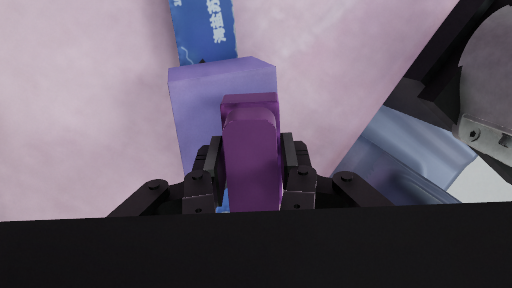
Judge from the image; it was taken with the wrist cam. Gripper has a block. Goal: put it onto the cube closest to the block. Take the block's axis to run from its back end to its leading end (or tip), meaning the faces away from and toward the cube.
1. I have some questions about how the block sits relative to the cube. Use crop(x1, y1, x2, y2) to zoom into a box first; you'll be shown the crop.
crop(130, 20, 370, 260)
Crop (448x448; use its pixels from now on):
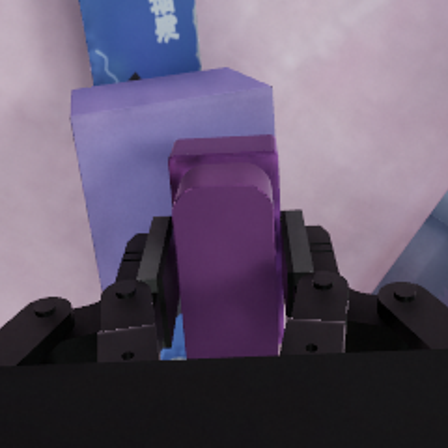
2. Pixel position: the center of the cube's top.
(186, 197)
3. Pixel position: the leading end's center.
(230, 232)
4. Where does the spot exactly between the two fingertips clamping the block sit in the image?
(229, 251)
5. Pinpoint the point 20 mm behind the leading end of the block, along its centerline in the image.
(229, 259)
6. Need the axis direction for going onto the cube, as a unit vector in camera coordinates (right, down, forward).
[-0.23, -0.32, 0.92]
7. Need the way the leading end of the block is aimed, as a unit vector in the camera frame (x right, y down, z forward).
[0.02, -0.39, 0.92]
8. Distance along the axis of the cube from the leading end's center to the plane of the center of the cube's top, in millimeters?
30.2 mm
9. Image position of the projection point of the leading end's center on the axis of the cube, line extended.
(202, 223)
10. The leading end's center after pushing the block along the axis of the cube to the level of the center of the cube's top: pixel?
(211, 205)
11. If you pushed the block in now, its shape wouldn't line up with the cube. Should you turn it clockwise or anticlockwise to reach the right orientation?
Turn it anticlockwise.
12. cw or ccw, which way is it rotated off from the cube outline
cw
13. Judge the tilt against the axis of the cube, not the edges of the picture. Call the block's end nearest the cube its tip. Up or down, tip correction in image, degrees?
Down 4.0°
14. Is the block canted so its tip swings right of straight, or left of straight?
Right
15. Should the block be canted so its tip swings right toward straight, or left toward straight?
Left
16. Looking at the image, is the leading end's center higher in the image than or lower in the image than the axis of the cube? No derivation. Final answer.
Lower
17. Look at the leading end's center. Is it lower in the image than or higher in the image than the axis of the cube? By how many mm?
3.6 mm lower
